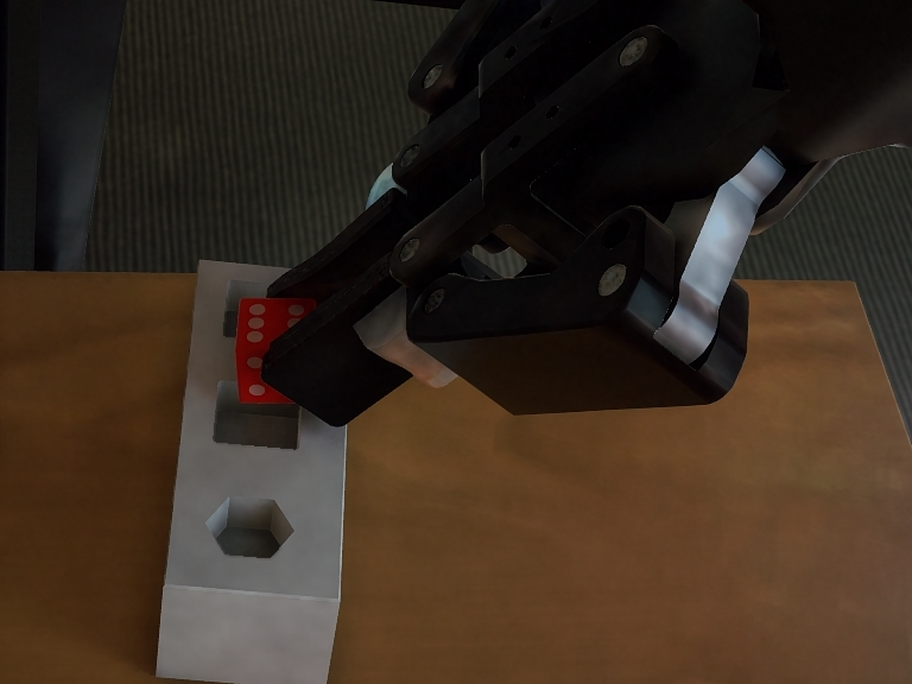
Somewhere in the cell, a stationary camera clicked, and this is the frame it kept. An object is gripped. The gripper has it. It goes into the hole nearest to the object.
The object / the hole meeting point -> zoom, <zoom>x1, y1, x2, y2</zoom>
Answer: <zoom>150, 260, 400, 510</zoom>
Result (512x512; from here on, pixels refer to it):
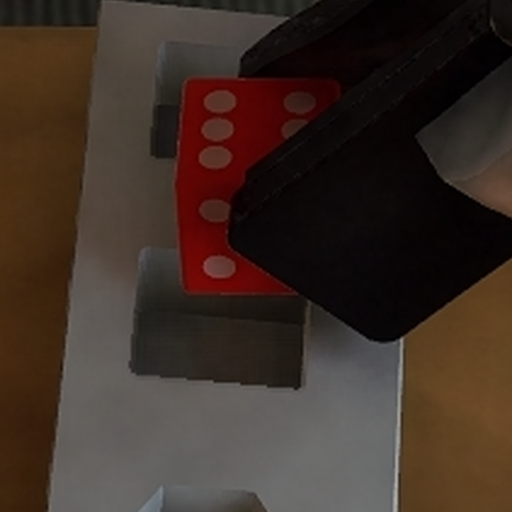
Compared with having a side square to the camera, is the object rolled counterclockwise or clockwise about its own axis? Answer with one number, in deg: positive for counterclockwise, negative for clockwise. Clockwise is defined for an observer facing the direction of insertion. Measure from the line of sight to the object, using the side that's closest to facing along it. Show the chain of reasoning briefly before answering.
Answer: Across its lower end, its midline runs from (186, 240) to (341, 242)
Square to the camera, that would run from (186, 246) to (341, 237)
So it's rolled about 5° clockwise
So: -5
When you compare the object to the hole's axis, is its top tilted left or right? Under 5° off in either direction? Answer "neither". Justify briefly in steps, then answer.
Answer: Lower end at (264, 241)
10 mm back along its center line: (259, 166)
If it were straight, that would be at (273, 168)
The difference has a component of 13.4 px left
At about 10.59 px/mm, that's 13.4 / 10.59 = 1.3 mm
Its top leans asin(1.3 / 10) = 7° that way, so its lower end points right
So: left
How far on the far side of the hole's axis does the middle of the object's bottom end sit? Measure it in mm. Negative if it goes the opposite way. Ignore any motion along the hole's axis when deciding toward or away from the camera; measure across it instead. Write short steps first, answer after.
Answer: Lower end at (264, 241), hole at (222, 317)
Gap along the axis ≈ 3.6 mm
Pushed straight in, it lands at (260, 267)
Its miss has a component of 53.7 px farther from the camera
Scale that way ≈ 7.58 px/mm
Offset = 53.7 / 7.58 = 7.1 mm
So: +7.1
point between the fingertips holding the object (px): (307, 202)
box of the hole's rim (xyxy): [128, 245, 313, 390]
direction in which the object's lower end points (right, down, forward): [-0.01, 0.71, 0.70]
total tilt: 7°
